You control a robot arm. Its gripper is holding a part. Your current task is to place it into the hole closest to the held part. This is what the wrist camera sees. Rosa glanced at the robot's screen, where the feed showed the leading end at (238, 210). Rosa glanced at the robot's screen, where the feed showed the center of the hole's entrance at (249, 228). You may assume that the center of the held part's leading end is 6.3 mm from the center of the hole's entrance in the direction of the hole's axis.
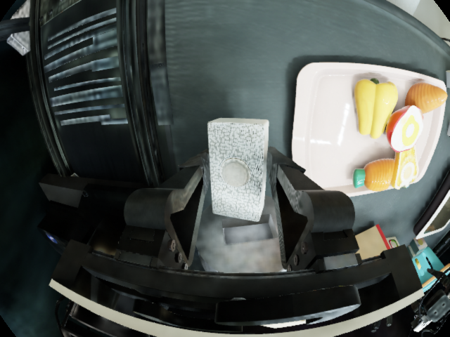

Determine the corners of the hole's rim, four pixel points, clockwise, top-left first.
(221, 219), (270, 213), (278, 237), (224, 244)
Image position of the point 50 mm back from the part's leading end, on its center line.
(239, 148)
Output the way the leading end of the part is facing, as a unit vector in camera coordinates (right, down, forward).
[0.02, 0.92, 0.39]
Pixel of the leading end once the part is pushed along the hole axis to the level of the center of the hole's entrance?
(238, 215)
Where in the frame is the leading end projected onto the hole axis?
(249, 223)
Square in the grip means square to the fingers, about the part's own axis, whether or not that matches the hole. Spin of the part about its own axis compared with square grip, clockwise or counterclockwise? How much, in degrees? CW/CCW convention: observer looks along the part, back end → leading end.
clockwise, 15 deg
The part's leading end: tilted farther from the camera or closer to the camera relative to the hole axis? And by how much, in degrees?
closer, 11 deg
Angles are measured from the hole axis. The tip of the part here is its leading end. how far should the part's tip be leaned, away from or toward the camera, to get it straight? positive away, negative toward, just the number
+11°
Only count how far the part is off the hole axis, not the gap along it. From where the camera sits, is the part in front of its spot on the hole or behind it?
behind
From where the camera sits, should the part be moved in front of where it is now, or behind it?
in front
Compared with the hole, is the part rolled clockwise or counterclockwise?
clockwise
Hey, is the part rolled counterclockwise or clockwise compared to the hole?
clockwise
